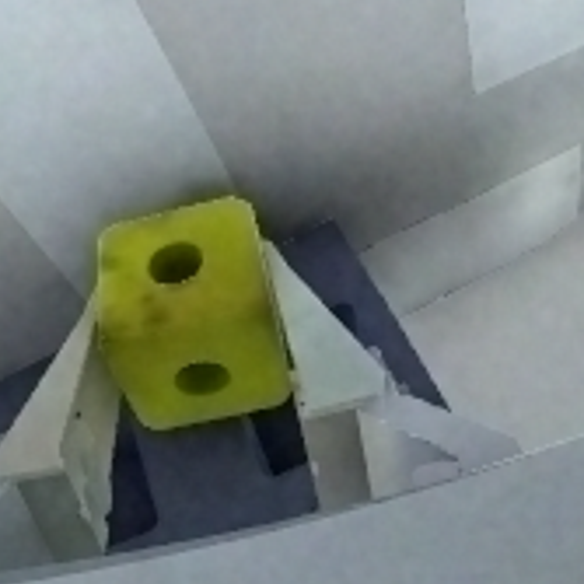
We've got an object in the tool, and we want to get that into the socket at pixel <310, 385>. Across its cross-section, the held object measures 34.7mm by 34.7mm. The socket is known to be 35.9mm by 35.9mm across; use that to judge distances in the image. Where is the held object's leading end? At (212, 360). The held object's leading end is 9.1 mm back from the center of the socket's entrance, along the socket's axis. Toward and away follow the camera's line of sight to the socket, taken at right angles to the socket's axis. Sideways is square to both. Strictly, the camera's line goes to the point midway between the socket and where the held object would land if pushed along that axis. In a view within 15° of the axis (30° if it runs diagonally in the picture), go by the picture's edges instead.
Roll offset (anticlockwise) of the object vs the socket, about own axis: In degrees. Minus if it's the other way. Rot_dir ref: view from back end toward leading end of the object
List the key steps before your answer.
Across its leading end, its midline runs from (143, 375) to (283, 345)
Matched to the socket, that would run from (144, 386) to (279, 334)
So it's rolled about 11° clockwise
So: -11

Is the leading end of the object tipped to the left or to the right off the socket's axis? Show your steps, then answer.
Leading end at (212, 360)
30 mm back along its center line: (180, 277)
If it were straight, that would be at (165, 286)
The difference has a component of 17.8 px to the right
At about 4.85 px/mm, that's 17.8 / 4.85 = 3.7 mm
Its back end leans asin(3.7 / 30) = 7° that way, so its leading end points to the left
So: Left

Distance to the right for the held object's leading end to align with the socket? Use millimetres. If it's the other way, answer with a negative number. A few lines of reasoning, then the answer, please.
Leading end at (212, 360), socket at (310, 385)
Gap along the axis ≈ 9.1 mm
Pushed straight in, it lands at (224, 379)
Its miss has a component of 72.1 px to the left
Scale that way ≈ 4.2 px/mm
Offset = 72.1 / 4.2 = 17.2 mm
So: +17.2

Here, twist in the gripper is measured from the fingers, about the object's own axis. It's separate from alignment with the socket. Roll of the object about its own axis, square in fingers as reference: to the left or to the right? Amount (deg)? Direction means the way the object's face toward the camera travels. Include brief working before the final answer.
Across its leading end, its midline runs from (143, 375) to (283, 345)
Square in the fingers, that would run from (143, 377) to (282, 343)
So it's rolled about 2° to the left
So: Left, 2 degrees

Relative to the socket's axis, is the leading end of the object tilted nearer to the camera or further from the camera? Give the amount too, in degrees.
0 degrees

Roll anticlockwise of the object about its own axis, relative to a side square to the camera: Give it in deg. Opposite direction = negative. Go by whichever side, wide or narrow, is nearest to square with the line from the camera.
-11

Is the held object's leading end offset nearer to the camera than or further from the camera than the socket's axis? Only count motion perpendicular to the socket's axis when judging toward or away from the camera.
Further

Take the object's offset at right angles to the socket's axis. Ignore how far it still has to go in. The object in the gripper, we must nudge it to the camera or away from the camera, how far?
To the camera, 13.6 mm.
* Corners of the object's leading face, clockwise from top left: (140, 320), (272, 291), (295, 405), (146, 435)
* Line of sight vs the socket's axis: 32 degrees
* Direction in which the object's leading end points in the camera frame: [0.26, 0.66, 0.70]
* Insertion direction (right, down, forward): [0.37, 0.60, 0.70]
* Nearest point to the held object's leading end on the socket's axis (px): (301, 366)
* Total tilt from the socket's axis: 7 degrees
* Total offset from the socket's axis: 21.9 mm
